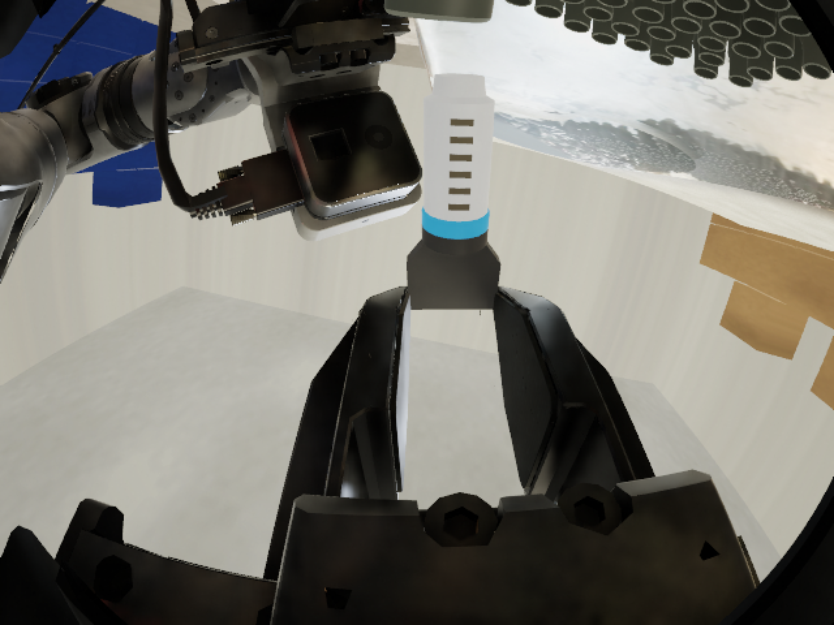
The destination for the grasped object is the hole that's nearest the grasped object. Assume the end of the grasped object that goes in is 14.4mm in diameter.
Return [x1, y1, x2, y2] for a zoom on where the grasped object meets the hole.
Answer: [310, 0, 660, 350]
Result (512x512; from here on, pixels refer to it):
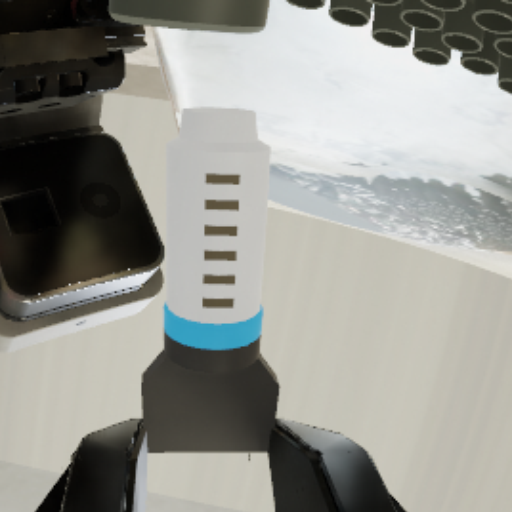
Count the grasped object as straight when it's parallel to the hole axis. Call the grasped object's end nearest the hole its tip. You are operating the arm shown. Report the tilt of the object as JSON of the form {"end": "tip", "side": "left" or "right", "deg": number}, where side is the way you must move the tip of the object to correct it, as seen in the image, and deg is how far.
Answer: {"end": "tip", "side": "right", "deg": 5}
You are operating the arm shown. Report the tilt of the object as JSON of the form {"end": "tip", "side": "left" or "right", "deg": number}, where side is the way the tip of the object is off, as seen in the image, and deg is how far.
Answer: {"end": "tip", "side": "left", "deg": 5}
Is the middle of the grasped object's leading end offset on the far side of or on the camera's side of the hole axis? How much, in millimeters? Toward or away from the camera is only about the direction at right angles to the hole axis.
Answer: Unclear from this view: probably between 12.0 mm to the camera's side and 1.0 mm to the camera's side. I'd look again from closer, or from another side.
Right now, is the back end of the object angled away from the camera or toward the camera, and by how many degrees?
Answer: Toward the camera, 10 degrees
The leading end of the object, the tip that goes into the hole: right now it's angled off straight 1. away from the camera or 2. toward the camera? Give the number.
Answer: 1
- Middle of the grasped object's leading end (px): (219,110)
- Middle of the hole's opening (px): (187,21)
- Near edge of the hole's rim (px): (183,28)
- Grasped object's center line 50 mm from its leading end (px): (209,409)
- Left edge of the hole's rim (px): (118,17)
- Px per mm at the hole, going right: 7.5
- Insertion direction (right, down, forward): [0.06, -0.65, -0.76]
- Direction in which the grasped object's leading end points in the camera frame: [-0.01, -0.78, -0.63]
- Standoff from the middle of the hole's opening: 11.9 mm
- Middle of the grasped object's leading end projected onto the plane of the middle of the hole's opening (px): (228,28)
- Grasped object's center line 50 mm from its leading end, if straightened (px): (185,377)
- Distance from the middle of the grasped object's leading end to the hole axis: 6.6 mm
